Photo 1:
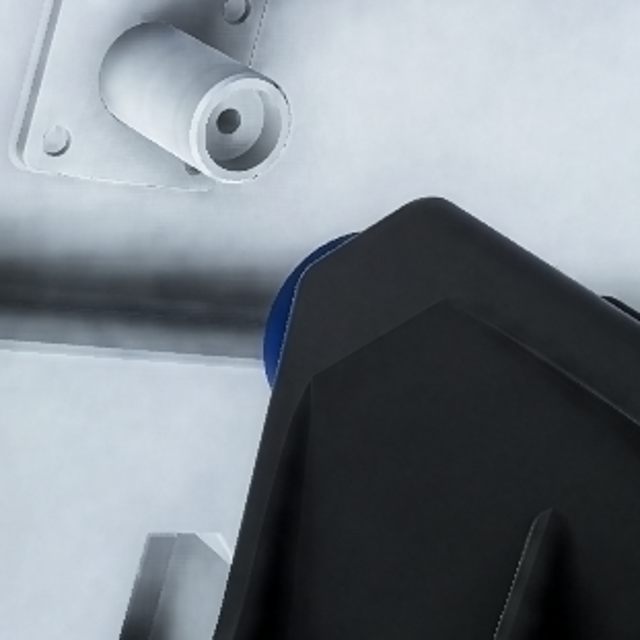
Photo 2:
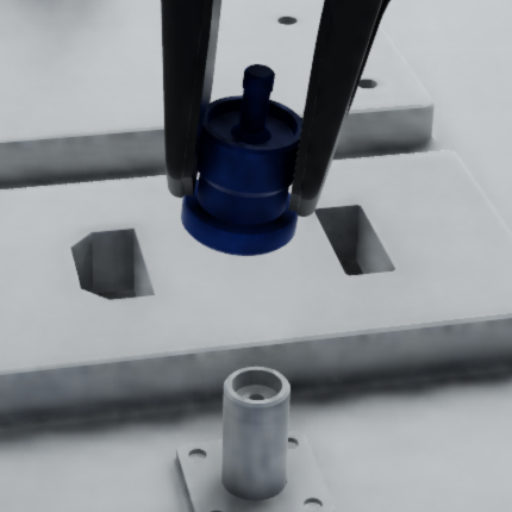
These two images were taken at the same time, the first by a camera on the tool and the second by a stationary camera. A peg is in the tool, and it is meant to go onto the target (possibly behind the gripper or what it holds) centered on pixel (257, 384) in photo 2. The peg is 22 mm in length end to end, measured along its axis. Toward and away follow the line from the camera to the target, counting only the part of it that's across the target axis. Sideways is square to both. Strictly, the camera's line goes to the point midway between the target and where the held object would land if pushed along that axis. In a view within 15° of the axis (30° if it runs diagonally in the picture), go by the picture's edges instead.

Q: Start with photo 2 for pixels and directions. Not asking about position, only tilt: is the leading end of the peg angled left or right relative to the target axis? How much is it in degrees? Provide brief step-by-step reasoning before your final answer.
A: Leading end at [238, 224]
20 mm back along its center line: [258, 82]
If it were straight, that would be at [241, 77]
The difference has a component of 16.9 px right
At about 8.59 px/mm, that's 16.9 / 8.59 = 2.0 mm
Its tail end leans asin(2.0 / 20) = 6° that way, so its leading end points left
So: Left, 6 degrees

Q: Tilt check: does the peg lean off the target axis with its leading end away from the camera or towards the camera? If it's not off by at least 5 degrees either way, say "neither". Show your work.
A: Leading end at [238, 224]
20 mm back along its center line: [258, 82]
If it were straight, that would be at [241, 77]
The difference has a component of 4.1 px towards the camera
At about 3.79 px/mm, that's 4.1 / 3.79 = 1.1 mm
Its tail end leans asin(1.1 / 20) = 3° that way, so its leading end points away from the camera
So: neither

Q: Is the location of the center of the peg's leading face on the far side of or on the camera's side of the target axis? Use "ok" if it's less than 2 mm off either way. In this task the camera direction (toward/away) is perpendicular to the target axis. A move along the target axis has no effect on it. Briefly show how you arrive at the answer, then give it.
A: Photo 2: leading end at [238, 224], target at [257, 384]
Photo 1: leading end at [356, 332], target at [243, 129]
Let g be the gap along the axis, d the offset away from photo 2's camera, and s the offset to the right in photo 2
s ≈ -2.9 mm
In photo 2 it looks 19.5 mm out along the axis: 0.8 g + 0.6 d + 0.01 s = 19.5
In photo 1 it looks 7.8 mm across the axis (down is positive): 1.0 d + 0.09 s = 7.8
Solving: g = 18.4 mm, d = 8.1 mm
So: Far side

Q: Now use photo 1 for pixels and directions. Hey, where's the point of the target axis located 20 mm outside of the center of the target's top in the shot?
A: [393, 217]

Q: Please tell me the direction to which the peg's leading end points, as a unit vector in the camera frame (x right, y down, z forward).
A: [-0.50, -0.18, 0.84]

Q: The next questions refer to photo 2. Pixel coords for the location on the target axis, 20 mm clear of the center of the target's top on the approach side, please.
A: [261, 247]

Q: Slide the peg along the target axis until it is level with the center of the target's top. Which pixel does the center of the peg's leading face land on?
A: [235, 346]

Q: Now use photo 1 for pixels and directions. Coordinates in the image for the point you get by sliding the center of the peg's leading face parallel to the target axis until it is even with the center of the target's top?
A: [223, 243]

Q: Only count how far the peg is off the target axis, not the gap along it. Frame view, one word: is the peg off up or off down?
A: down

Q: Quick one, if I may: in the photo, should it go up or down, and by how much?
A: Up, 7.7 mm
